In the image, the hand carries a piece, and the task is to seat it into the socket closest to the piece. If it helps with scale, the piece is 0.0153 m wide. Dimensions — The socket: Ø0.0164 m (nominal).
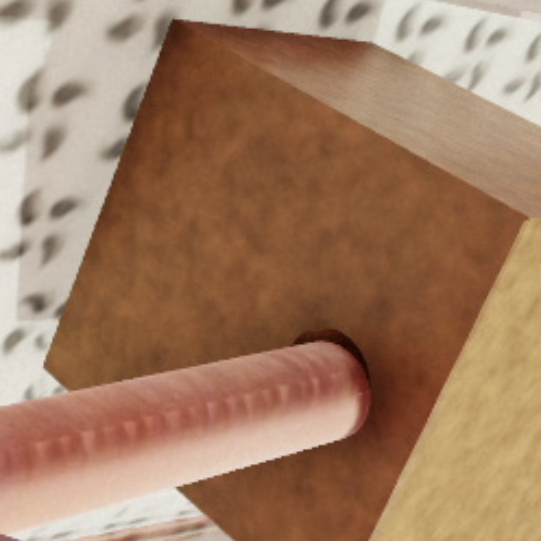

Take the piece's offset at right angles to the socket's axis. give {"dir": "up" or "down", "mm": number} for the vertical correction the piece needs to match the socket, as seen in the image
{"dir": "up", "mm": 1.8}
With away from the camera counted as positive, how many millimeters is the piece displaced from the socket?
-1.9 mm
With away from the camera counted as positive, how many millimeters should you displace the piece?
1.9 mm
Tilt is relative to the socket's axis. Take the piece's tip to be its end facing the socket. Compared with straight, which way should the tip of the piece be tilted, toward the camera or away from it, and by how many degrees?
Toward the camera, 1.8°
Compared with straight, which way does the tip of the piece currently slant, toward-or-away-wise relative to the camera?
Away from the camera
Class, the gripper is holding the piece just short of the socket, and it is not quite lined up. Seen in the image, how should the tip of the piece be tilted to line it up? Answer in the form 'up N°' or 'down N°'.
down 3.4°
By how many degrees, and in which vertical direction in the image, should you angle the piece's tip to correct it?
3.4° down
